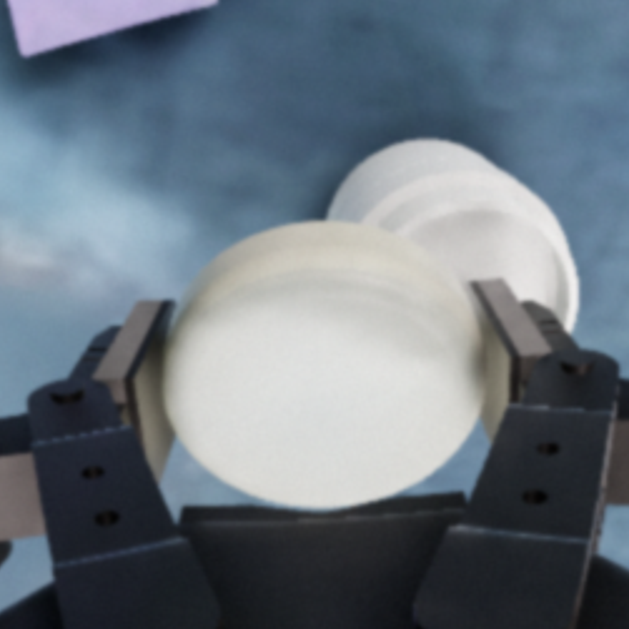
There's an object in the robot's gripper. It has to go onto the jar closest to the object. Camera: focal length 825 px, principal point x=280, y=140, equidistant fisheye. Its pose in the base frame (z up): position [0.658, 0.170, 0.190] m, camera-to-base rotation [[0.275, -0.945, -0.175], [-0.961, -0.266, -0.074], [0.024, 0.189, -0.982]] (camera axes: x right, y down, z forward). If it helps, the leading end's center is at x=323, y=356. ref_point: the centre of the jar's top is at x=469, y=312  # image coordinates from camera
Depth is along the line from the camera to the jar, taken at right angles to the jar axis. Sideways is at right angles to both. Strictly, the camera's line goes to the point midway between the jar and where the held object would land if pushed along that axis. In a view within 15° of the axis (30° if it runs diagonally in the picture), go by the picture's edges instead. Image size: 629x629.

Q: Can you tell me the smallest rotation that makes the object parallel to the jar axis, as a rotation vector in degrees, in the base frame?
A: [-1, 12, 0]
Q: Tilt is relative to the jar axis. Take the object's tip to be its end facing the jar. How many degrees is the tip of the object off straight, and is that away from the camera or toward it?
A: 10°, toward the camera
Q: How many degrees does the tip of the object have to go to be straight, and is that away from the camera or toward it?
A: 10°, away from the camera
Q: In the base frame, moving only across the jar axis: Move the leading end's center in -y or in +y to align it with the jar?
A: -y
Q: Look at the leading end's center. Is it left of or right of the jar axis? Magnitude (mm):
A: 27.7 mm left
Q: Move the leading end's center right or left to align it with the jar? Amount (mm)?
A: 27.7 mm right
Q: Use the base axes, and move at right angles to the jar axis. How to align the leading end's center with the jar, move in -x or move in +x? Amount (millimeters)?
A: 12.1 mm +x
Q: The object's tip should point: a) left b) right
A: a
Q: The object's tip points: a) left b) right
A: b
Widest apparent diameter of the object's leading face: 310 px
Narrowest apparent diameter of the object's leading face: 245 px
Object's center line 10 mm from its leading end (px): x=324, y=392
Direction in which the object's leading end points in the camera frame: [0.02, -0.38, 0.93]
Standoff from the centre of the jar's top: 7.7 mm
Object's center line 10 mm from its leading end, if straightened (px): x=327, y=382
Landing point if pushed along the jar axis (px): x=320, y=338
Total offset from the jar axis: 28.4 mm
